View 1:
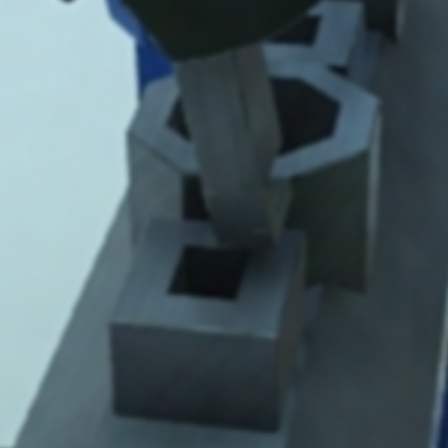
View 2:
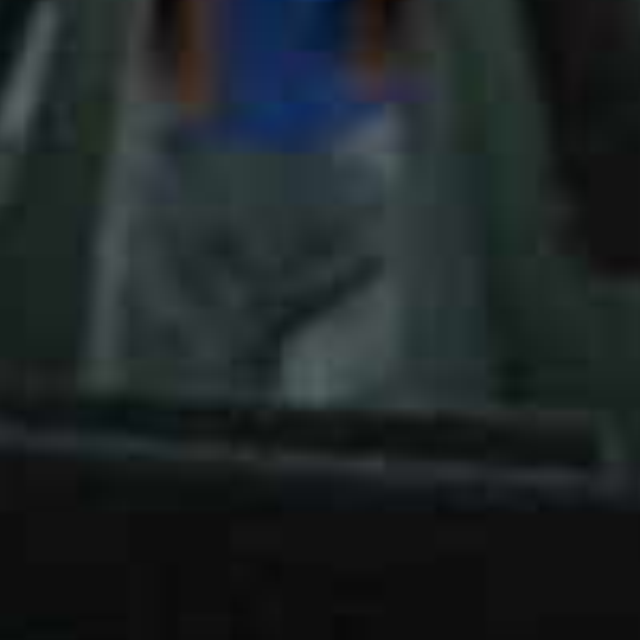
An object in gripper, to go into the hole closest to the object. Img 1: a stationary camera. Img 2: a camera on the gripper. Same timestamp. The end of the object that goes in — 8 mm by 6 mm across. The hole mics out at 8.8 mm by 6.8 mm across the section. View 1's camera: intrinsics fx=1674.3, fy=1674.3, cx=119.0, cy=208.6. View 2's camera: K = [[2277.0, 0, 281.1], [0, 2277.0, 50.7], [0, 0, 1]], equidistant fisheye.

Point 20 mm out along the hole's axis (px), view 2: (236, 53)
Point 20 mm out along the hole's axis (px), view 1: (204, 87)
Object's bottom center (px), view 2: (252, 260)
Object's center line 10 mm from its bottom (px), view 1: (237, 142)
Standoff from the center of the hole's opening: 0.17 cm
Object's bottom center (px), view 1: (255, 221)
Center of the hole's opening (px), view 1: (209, 272)
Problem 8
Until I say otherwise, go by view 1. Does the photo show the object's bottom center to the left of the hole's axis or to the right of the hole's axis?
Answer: Right
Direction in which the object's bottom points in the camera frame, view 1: [0.22, 0.75, 0.62]
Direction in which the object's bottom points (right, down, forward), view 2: [-0.05, 0.57, 0.82]
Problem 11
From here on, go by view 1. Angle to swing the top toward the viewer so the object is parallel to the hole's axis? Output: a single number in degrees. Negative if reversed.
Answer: -8
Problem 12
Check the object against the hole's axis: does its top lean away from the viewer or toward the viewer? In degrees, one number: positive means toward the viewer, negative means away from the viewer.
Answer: 8
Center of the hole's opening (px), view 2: (229, 162)
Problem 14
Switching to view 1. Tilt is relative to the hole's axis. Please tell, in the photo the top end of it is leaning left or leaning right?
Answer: left
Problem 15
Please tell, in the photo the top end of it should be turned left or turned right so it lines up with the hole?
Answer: right
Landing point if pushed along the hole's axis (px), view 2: (251, 267)
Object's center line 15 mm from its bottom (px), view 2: (262, 141)
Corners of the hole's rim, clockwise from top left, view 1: (183, 244), (252, 250), (236, 301), (165, 295)
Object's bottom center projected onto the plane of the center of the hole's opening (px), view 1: (255, 235)
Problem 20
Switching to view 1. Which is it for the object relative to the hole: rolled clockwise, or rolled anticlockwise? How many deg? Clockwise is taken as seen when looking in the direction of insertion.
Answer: 5 degrees clockwise
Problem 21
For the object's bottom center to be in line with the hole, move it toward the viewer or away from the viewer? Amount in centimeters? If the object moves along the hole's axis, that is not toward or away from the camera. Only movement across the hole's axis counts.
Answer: 0.63 cm toward
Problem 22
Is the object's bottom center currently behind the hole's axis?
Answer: Yes
